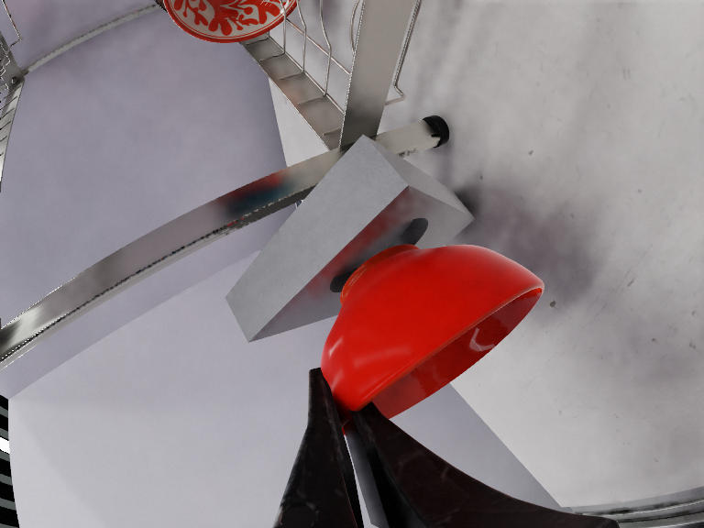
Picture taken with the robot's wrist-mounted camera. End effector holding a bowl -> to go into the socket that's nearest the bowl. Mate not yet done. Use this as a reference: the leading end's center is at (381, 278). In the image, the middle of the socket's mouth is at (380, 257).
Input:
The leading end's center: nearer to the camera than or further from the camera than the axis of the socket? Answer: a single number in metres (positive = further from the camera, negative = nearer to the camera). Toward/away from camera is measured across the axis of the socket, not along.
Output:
0.0006

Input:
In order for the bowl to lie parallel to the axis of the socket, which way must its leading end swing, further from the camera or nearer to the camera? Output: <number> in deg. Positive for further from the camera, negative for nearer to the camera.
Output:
-16

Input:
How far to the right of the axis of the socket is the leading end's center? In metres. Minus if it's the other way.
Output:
-0.0059

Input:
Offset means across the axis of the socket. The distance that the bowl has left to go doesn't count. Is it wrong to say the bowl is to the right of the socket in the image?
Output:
Yes
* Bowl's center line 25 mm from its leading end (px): (408, 316)
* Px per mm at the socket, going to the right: 1.9
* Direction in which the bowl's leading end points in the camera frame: [-0.48, -0.70, 0.53]
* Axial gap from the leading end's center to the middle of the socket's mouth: 0.0094 m
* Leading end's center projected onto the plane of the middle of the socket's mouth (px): (371, 264)
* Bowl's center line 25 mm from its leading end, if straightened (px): (409, 318)
